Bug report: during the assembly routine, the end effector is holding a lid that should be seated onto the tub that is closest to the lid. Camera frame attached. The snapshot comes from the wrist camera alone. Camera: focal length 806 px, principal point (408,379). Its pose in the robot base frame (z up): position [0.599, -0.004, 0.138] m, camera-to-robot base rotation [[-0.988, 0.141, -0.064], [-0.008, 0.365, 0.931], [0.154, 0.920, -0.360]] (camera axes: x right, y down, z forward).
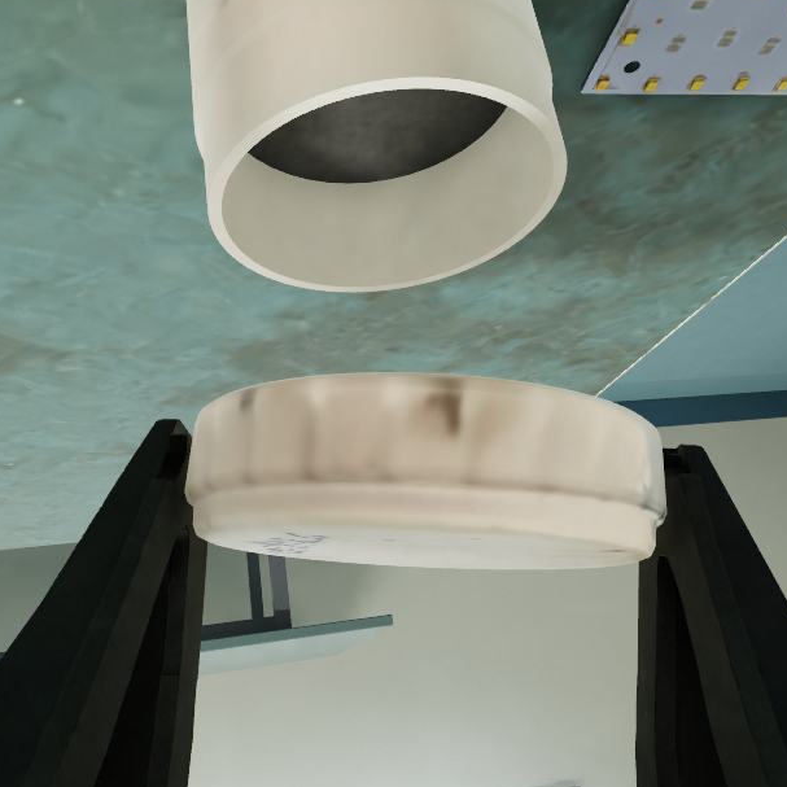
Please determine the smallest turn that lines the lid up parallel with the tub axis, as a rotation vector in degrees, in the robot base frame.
[5, -11, 0]

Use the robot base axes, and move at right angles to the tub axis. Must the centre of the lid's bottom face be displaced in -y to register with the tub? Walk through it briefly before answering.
Move right ≈ 0.6 mm, along [-1.00, -0.08, 0.00]
Move away from the camera ≈ -5.1 mm, along [-0.08, 1.00, 0.00]
y: 0.6 × -0.08 + -5.1 × 1.0 = -5.1 mm
=> yes

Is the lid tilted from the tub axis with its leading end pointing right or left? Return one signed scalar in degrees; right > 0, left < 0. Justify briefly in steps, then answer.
Leading end at (426,437)
10 mm back along its center line: (423,509)
If it were straight, that would be at (438,507)
The difference has a component of 15.1 px left
At about 7.38 px/mm, that's 15.1 / 7.38 = 2.0 mm
Its tail end leans asin(2.0 / 10) = 12° that way, so its leading end points right
=> +12

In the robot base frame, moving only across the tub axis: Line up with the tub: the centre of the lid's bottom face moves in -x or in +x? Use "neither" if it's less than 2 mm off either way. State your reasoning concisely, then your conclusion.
Move right ≈ 0.6 mm, along [-1.00, -0.08, 0.00]
Move away from the camera ≈ -5.1 mm, along [-0.08, 1.00, 0.00]
x: 0.6 × -1.0 + -5.1 × -0.08 = -0.2 mm
=> neither

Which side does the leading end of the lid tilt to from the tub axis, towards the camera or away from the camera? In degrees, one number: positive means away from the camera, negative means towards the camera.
-4

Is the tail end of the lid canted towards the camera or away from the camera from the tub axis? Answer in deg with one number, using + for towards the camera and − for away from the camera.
-4

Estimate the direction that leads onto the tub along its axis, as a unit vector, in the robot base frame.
[0.00, 0.00, -1.00]

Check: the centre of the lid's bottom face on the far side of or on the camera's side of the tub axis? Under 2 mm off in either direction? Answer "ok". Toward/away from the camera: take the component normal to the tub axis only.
far side

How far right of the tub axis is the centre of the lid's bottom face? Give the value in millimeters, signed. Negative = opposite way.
-0.6

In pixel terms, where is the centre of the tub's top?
(390,205)

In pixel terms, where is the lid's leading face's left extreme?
(207,430)

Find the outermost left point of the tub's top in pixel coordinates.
(214,236)

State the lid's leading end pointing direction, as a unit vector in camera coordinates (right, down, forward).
[0.05, -0.96, 0.29]

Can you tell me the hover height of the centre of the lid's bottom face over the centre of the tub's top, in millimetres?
34.9

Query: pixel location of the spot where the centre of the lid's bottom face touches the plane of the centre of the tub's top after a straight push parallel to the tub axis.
(390,224)

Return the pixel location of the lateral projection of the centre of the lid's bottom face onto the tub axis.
(428,426)
